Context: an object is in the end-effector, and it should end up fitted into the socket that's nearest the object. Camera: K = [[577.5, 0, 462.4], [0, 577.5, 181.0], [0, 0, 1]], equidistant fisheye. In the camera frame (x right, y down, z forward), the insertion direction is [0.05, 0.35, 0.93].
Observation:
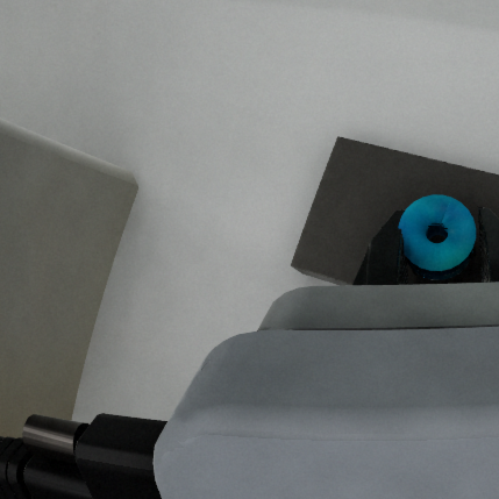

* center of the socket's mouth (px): (441, 252)
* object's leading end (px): (438, 245)
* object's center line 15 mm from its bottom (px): (437, 233)
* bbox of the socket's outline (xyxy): [406, 218, 476, 286]
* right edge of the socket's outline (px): (476, 251)
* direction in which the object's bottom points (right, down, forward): [-0.02, 0.31, 0.95]
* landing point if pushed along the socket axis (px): (440, 252)
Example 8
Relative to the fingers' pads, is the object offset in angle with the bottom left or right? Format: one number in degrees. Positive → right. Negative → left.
+1
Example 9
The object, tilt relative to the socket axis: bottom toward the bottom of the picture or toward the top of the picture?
up
